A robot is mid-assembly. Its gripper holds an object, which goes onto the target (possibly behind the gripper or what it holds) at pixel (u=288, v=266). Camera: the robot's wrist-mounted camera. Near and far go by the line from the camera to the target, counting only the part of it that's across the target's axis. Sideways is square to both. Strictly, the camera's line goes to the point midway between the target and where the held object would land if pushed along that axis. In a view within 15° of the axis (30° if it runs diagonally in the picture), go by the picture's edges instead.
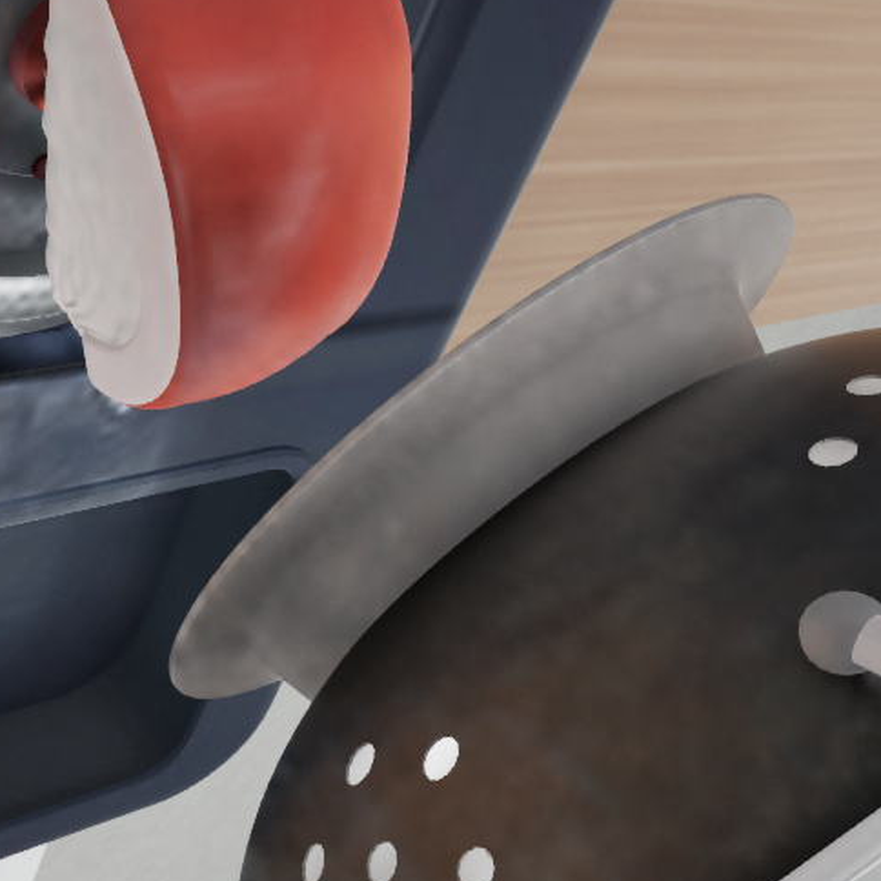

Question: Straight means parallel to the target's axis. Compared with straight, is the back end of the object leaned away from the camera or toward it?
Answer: Away from the camera
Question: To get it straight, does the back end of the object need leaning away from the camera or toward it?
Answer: Toward the camera
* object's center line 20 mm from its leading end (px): (632, 659)
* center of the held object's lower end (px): (479, 462)
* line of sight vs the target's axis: 54°
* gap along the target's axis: 34 mm
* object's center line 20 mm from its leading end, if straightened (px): (644, 634)
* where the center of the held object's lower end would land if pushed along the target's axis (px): (248, 219)
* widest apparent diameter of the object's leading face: 773 px
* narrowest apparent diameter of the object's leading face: 190 px
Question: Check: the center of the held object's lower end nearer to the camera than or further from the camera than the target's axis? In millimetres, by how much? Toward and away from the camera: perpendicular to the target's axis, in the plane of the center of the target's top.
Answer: nearer, 9 mm
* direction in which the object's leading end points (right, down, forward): [-0.58, -0.79, 0.22]
